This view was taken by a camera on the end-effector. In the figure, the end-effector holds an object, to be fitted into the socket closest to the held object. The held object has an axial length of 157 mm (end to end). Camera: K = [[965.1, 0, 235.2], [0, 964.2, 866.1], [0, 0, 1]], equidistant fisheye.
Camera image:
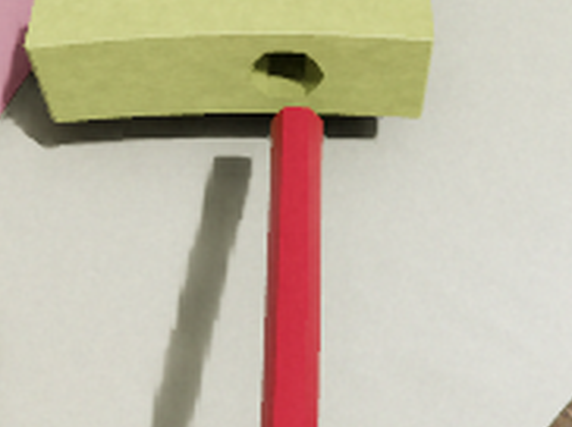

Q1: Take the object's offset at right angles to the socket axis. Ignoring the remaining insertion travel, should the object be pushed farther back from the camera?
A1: No.
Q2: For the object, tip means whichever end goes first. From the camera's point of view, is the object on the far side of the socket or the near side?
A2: The far side
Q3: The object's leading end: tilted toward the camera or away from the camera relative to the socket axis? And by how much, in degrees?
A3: 2° away
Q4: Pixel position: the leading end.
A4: (296, 121)
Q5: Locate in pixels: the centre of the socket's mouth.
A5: (285, 75)
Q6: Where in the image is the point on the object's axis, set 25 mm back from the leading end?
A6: (294, 228)
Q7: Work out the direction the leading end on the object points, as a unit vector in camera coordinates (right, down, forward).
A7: [0.04, -1.00, -0.03]
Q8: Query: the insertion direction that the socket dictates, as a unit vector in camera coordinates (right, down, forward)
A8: [0.04, -1.00, -0.06]
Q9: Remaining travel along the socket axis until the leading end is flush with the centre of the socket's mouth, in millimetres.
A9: 10.2 mm
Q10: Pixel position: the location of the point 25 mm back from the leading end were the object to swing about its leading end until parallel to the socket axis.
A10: (294, 231)
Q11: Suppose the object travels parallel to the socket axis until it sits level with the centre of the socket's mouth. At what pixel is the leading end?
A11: (297, 81)
